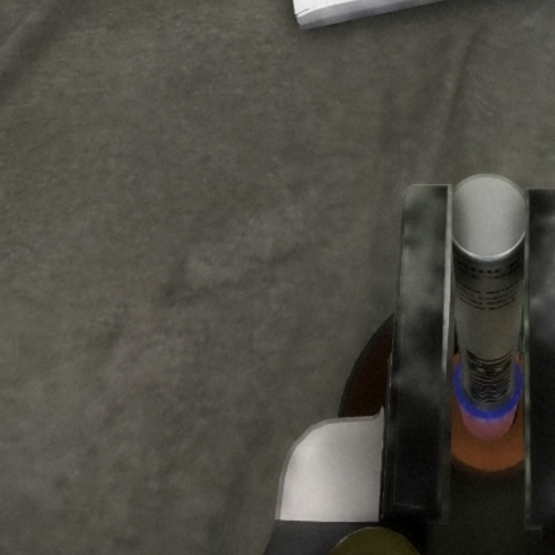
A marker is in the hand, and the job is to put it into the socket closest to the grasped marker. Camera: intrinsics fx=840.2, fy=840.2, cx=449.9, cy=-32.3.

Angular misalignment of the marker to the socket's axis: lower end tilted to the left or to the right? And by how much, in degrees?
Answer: 0 degrees
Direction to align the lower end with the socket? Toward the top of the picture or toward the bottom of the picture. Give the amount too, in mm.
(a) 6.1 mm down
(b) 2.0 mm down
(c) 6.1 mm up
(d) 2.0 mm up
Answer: d
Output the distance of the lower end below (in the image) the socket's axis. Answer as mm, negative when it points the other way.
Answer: 2.0
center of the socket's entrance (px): (489,403)
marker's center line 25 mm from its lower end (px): (488,395)
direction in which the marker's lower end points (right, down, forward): [0.04, 0.59, 0.81]
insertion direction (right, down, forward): [0.03, 0.59, 0.81]
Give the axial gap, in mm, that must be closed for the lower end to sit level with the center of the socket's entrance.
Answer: Can't tell exactly from nearly end-on: roughly 0 to 21 mm. A side view would help.
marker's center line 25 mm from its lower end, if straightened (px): (488,395)
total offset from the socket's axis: 2.1 mm
